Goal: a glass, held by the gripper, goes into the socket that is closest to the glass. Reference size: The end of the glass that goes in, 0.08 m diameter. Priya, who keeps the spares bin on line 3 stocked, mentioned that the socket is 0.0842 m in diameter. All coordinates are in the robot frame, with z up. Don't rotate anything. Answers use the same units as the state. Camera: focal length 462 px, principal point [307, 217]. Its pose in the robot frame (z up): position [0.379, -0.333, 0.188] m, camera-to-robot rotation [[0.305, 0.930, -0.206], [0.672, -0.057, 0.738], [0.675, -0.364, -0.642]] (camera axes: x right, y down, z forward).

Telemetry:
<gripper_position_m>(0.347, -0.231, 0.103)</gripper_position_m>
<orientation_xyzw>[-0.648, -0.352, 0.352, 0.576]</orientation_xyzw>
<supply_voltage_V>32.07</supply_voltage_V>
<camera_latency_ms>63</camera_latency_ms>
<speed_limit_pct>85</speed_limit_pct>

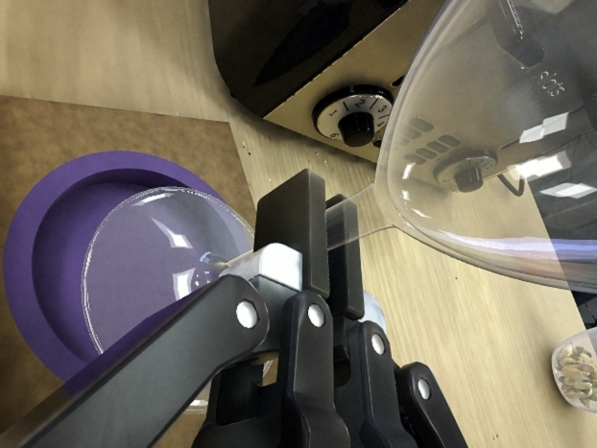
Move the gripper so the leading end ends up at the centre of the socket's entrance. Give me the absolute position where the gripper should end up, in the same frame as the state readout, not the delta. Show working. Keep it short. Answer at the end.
Now at (0.347, -0.231, 0.103)
Move by (-0.016, -0.002, -0.020)
x: 0.347 - 0.016 = 0.331
y: -0.231 - 0.002 = -0.233
z: 0.103 - 0.020 = 0.083
Answer: (0.331, -0.233, 0.083)
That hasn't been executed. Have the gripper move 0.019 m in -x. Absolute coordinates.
(0.328, -0.231, 0.103)
